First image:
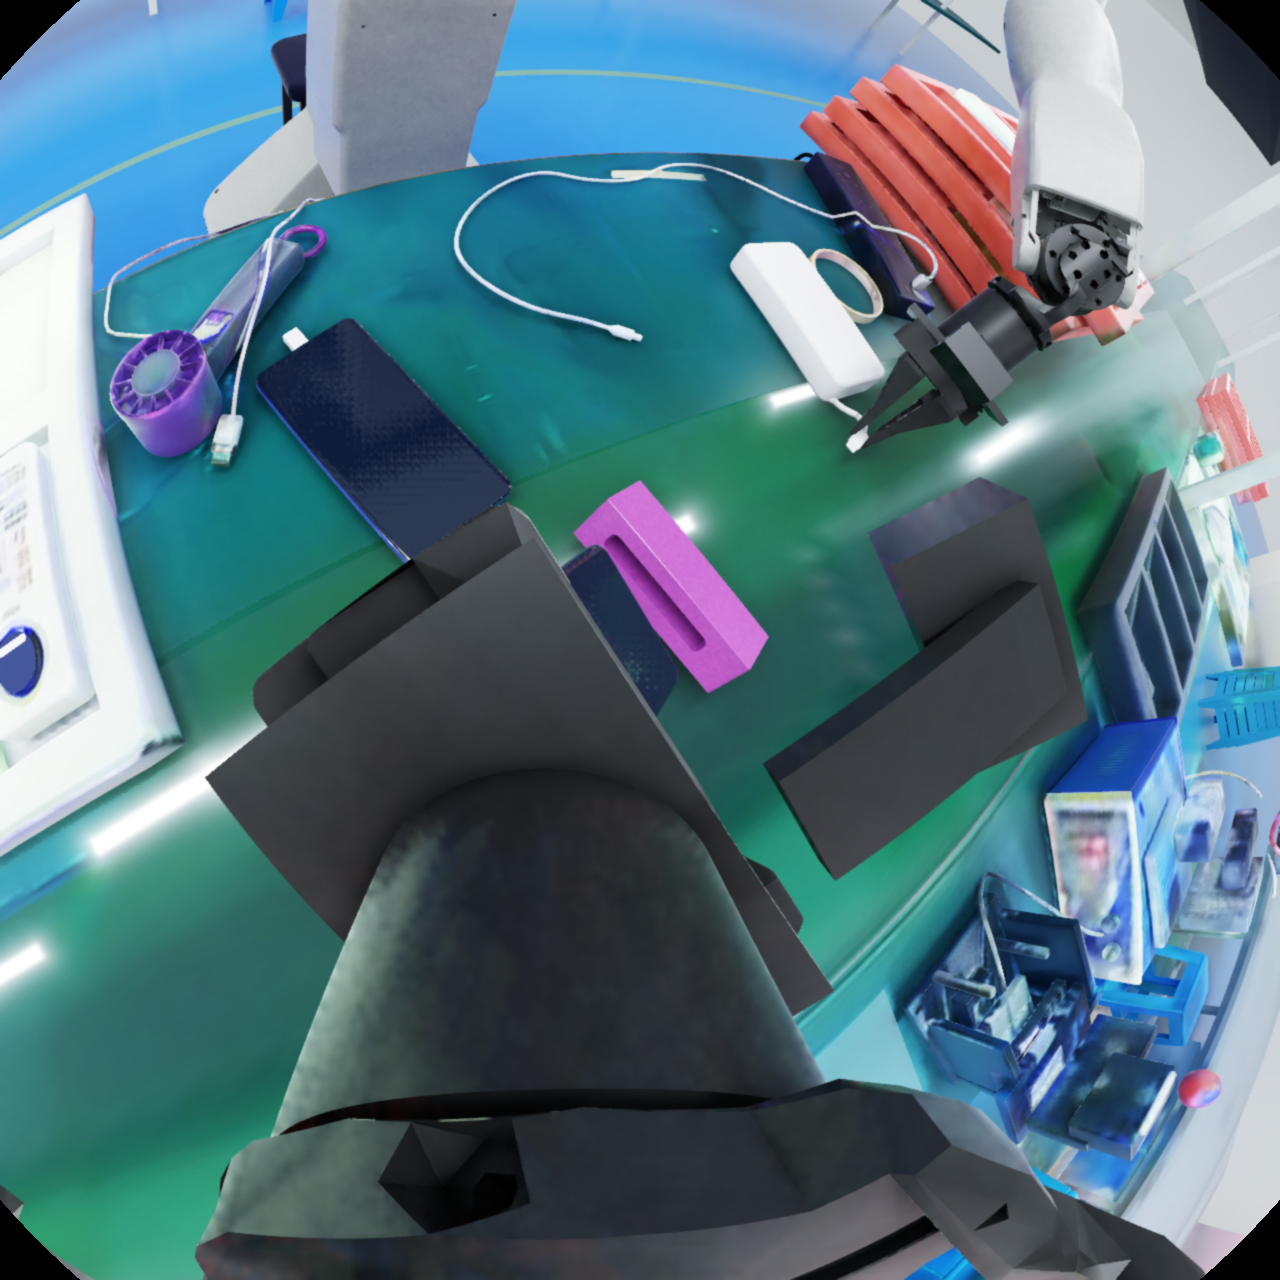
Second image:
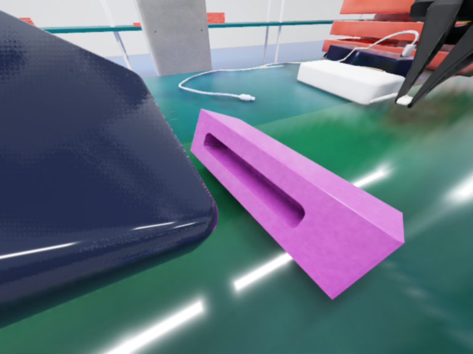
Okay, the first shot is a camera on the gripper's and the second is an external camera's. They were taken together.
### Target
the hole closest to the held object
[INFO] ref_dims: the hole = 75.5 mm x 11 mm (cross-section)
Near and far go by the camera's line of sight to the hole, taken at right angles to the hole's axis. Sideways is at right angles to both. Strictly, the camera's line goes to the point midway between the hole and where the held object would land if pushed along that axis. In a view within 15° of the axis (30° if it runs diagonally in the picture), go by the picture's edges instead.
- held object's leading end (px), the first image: (636, 612)
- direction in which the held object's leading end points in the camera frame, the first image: [0.35, -0.44, 0.83]
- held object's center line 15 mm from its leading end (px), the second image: (106, 120)
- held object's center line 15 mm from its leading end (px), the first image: (623, 626)

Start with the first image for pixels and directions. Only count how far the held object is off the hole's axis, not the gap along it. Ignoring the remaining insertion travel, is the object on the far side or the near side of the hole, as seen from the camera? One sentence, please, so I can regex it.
It is on the near side.

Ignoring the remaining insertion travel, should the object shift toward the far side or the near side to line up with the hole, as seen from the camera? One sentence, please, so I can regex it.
It should shift toward the far side.
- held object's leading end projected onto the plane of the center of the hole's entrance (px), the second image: (249, 143)
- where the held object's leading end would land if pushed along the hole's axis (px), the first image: (671, 577)
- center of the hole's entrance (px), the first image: (655, 593)

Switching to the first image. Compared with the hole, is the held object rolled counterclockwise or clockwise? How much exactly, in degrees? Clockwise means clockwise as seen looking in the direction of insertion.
12 deg clockwise

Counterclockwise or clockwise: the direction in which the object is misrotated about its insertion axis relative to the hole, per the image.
clockwise
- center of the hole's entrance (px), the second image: (240, 169)
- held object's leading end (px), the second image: (167, 133)
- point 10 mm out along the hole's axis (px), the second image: (226, 170)
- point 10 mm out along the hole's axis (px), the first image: (646, 601)

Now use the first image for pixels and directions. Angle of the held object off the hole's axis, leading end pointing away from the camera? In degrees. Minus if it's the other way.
6
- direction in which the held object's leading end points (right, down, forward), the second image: [0.65, 0.01, 0.76]
